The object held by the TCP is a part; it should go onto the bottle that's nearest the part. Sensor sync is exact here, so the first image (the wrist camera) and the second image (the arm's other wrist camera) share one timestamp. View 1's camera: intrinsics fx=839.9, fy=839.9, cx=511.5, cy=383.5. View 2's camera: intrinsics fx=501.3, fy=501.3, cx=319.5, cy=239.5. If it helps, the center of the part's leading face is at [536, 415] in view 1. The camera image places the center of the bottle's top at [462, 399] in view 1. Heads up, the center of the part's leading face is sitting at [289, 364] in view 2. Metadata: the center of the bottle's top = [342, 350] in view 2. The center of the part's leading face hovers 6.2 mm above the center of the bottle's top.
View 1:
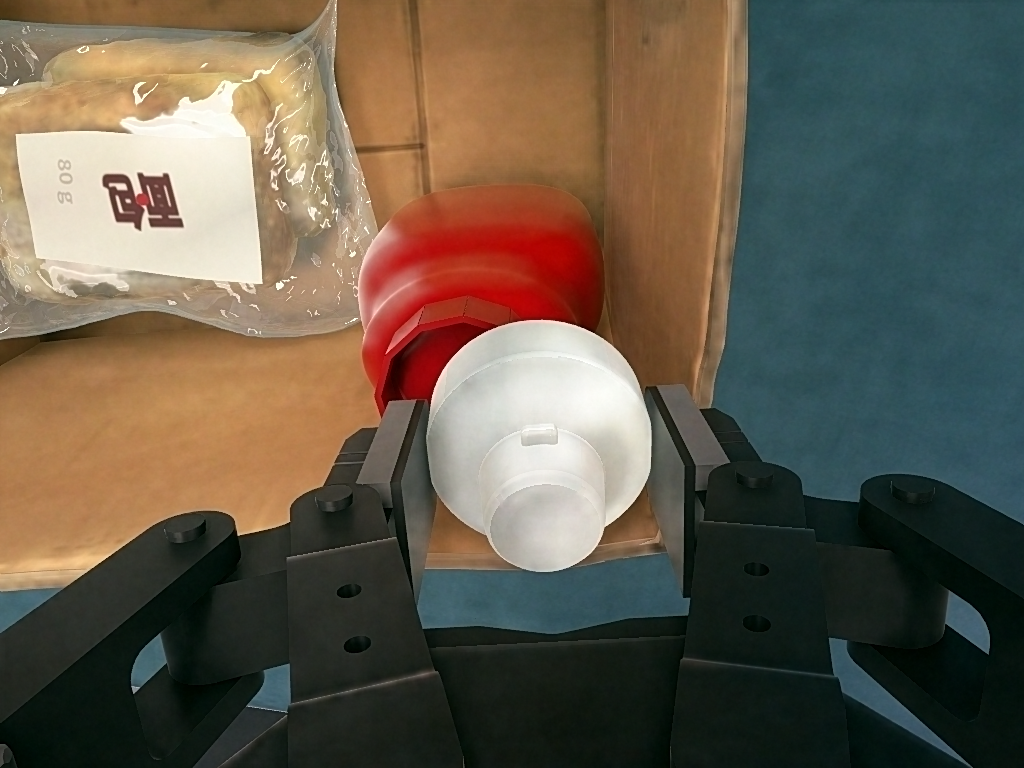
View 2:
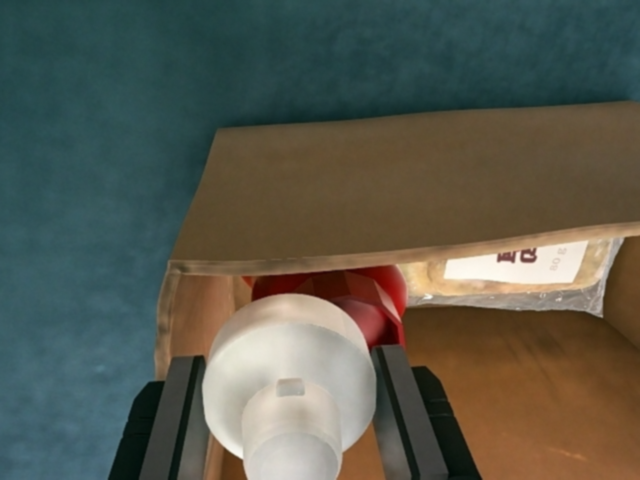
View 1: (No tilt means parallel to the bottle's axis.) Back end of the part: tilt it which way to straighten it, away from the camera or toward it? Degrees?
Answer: Toward the camera, 5°

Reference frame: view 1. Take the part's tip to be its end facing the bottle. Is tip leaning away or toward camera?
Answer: toward

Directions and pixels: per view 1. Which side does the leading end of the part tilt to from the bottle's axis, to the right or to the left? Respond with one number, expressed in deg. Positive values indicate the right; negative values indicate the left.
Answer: -2

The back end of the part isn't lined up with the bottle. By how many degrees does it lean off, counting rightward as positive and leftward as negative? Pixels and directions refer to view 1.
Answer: +2°

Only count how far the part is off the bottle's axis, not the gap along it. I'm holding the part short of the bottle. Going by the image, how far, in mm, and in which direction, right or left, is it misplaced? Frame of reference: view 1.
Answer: 15 mm, right

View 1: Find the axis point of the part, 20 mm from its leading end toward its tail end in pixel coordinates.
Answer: [541, 473]

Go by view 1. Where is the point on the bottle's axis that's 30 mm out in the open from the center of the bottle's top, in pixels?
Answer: [449, 471]

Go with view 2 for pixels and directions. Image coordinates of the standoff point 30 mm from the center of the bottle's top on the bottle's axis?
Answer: [362, 434]

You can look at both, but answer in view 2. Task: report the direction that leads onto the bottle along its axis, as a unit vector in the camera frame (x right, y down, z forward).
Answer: [-0.10, -0.43, 0.90]

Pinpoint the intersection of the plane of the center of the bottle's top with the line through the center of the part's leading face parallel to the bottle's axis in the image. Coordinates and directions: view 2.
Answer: [288, 349]

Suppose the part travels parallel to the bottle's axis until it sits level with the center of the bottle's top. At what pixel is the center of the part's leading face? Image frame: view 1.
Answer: [536, 402]

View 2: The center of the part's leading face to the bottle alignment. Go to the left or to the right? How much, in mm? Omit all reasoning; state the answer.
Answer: 15 mm right

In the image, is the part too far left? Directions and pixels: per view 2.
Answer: Yes
